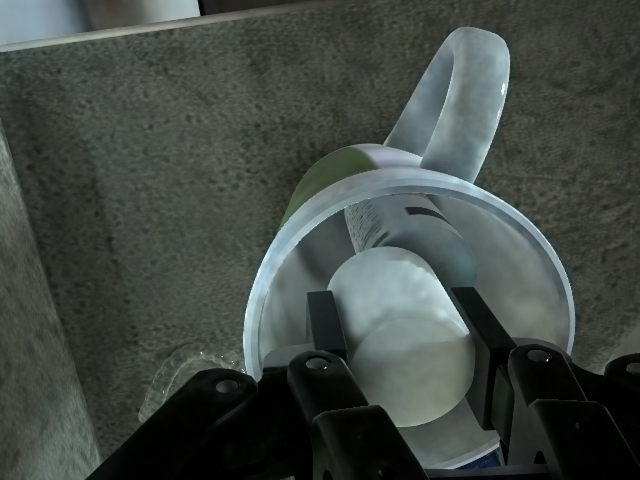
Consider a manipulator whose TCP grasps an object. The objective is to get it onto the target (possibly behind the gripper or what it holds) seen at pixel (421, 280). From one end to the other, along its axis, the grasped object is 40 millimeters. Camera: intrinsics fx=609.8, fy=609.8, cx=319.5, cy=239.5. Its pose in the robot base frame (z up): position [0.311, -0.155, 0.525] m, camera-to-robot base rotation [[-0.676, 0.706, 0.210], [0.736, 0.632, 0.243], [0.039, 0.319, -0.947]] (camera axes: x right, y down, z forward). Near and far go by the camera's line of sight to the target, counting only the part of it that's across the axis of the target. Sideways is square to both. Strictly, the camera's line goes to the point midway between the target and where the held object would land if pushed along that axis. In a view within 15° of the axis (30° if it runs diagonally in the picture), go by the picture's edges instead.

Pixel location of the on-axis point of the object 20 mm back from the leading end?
(394,331)
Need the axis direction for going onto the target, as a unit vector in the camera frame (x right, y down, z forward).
[-0.04, -0.32, 0.95]
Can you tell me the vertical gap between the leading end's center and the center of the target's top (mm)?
4.8
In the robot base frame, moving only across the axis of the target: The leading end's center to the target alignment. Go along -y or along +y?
+y
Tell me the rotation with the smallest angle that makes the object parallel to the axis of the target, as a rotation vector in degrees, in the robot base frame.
[2, 0, 0]
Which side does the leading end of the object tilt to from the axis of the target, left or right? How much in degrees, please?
1 degree left
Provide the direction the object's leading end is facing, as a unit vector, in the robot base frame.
[0.01, -0.03, -1.00]
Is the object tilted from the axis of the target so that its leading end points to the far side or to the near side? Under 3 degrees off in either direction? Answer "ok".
ok
